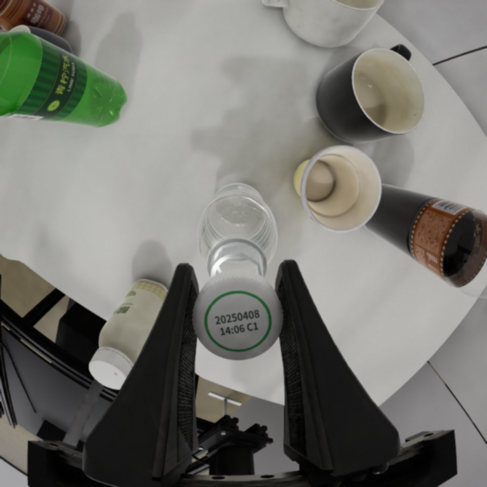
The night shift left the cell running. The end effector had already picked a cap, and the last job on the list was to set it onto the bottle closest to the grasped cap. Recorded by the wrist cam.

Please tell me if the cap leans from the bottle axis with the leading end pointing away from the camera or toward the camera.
Away
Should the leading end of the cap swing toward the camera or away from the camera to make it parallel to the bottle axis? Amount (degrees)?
Toward, 14°
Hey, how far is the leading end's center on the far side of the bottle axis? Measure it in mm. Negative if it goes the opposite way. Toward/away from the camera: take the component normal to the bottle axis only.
-0.5
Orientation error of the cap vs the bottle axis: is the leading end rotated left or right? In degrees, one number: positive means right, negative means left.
0
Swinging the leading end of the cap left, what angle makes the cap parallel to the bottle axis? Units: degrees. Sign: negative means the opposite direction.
0
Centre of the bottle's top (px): (237, 277)
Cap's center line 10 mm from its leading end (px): (237, 318)
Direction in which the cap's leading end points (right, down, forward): [-0.03, -0.09, 1.00]
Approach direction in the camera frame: [-0.02, -0.32, 0.95]
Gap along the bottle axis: 27.0 mm
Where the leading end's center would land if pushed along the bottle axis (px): (237, 277)
